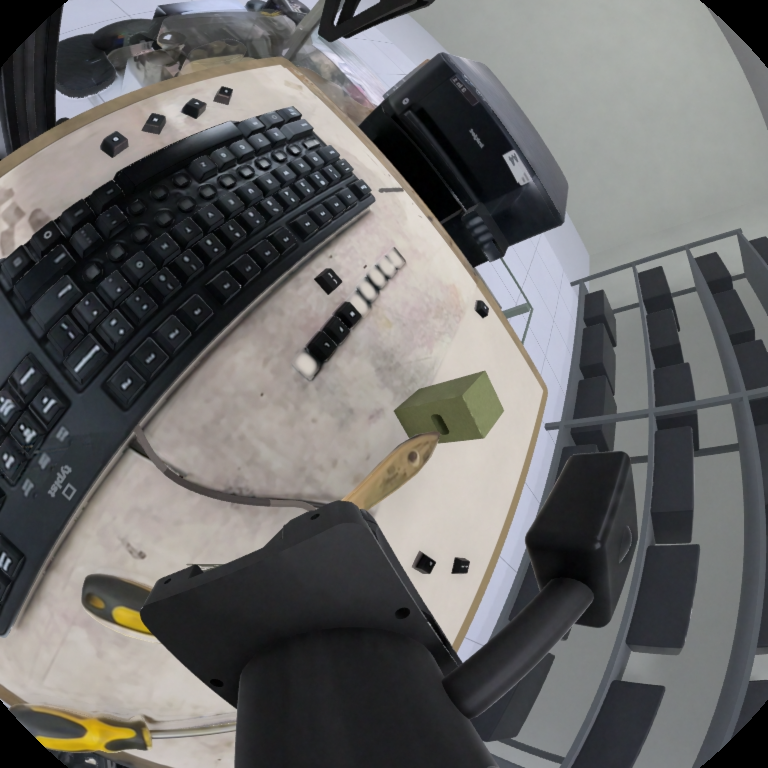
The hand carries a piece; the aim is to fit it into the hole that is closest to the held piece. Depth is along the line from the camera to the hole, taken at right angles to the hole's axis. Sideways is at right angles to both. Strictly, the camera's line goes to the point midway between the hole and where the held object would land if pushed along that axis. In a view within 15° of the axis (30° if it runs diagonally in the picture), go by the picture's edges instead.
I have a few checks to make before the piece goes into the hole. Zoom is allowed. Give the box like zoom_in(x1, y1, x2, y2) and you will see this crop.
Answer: zoom_in(380, 390, 480, 490)
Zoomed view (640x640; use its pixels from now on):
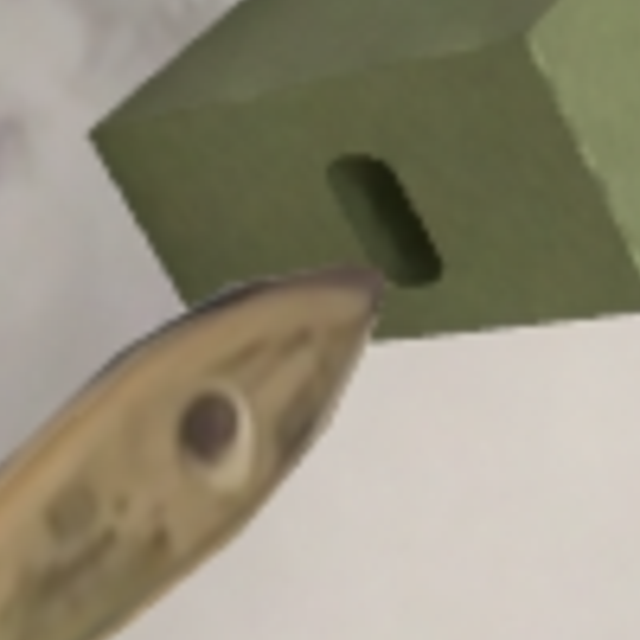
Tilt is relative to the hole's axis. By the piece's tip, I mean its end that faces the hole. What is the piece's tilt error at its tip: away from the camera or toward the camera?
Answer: The tip is off by 3° away from the camera.
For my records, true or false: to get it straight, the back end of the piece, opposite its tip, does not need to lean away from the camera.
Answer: False
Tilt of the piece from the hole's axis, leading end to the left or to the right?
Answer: right
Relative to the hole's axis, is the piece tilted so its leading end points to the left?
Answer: no
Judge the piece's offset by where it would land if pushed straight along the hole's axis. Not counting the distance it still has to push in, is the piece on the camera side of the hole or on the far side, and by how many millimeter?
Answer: On the camera side, 5.6 mm.
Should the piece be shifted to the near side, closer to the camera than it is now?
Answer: No
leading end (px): x=370, y=276
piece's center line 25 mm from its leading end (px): x=238, y=397
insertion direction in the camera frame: [0.62, -0.48, 0.62]
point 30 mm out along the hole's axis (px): x=239, y=373
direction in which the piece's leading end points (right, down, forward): [0.65, -0.41, 0.64]
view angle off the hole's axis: 49 degrees
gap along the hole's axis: 12.1 mm
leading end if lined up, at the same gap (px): x=328, y=280
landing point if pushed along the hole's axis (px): x=425, y=216
